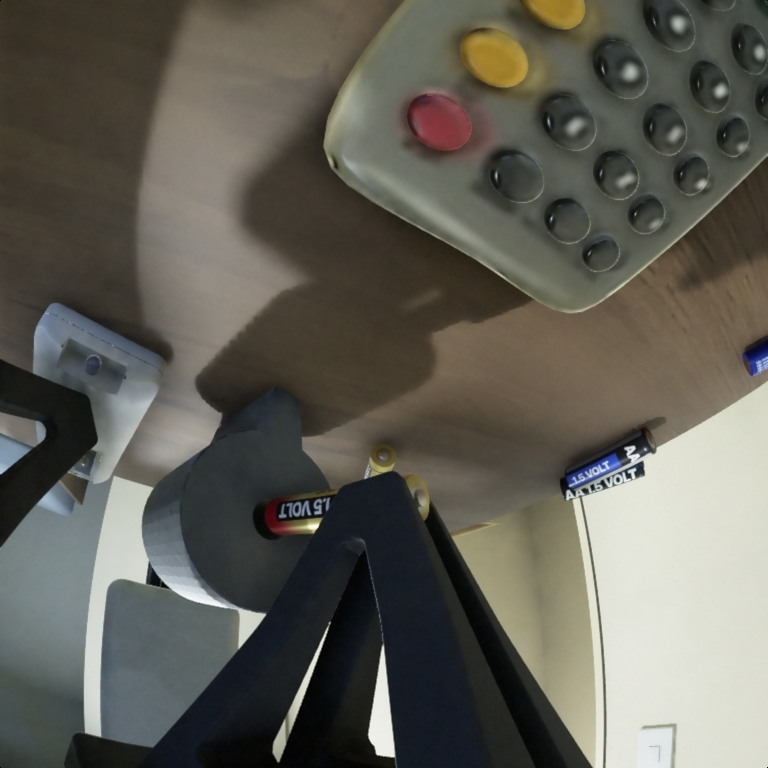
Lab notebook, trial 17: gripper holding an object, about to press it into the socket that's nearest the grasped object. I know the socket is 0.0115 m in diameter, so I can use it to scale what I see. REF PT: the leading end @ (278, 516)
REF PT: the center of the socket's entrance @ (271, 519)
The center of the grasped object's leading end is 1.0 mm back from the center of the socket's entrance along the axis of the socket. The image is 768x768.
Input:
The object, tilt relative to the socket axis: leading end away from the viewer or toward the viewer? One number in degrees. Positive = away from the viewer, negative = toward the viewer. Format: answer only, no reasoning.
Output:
-6
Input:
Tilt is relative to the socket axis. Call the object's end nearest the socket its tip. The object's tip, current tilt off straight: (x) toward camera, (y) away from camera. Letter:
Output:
x
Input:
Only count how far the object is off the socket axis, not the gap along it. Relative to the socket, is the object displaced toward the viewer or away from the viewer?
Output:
Away from the viewer
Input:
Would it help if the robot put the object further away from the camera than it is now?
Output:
No
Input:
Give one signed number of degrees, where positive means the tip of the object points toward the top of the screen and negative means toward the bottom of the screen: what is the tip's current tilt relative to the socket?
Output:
6
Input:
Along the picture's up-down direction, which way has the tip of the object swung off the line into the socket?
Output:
Upward
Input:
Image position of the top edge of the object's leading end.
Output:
(274, 498)
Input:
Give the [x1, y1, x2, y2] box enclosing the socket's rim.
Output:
[252, 499, 288, 540]
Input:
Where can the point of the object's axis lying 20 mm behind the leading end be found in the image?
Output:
(332, 510)
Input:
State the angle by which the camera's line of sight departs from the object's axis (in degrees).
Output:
41
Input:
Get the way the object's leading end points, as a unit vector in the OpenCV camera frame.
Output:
[-0.83, 0.29, 0.48]
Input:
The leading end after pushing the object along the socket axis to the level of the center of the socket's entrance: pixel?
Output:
(276, 516)
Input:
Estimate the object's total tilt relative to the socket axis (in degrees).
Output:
9
